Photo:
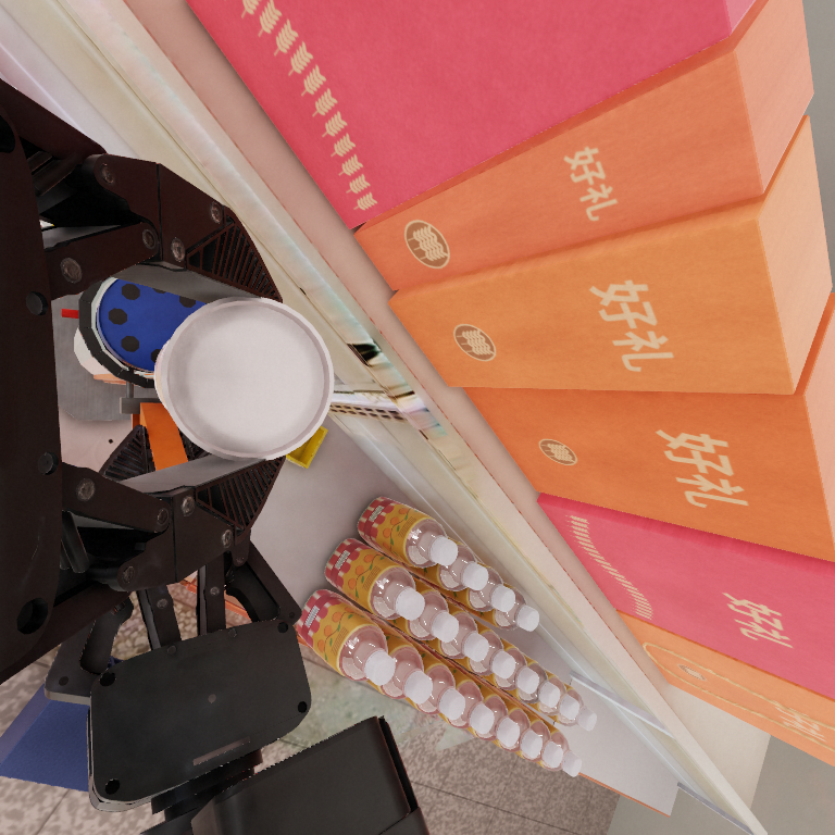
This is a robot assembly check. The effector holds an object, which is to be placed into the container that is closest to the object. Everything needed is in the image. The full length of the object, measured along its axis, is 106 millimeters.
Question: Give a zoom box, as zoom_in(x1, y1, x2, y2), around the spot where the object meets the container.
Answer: zoom_in(30, 160, 410, 540)
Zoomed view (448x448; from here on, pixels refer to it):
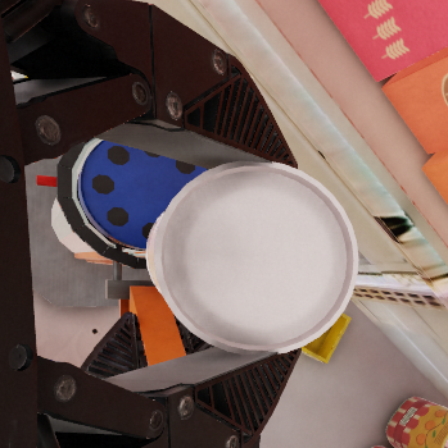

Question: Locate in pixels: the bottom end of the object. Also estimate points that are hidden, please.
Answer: (218, 256)

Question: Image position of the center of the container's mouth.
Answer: (153, 191)

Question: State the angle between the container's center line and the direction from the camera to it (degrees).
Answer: 11°

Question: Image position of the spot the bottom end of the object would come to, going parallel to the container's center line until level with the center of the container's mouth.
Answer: (203, 256)

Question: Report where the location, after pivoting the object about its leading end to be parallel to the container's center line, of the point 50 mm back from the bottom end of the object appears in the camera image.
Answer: (251, 256)

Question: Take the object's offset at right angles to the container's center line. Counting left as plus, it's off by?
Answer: -21.7 mm

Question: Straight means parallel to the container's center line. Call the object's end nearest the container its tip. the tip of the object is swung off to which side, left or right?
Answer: right

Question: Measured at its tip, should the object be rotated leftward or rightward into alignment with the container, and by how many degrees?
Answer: Leftward, 7°

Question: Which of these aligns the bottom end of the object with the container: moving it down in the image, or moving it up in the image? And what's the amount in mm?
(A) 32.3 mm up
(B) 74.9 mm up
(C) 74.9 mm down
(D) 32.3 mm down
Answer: A

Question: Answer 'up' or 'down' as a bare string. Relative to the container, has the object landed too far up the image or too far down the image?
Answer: down
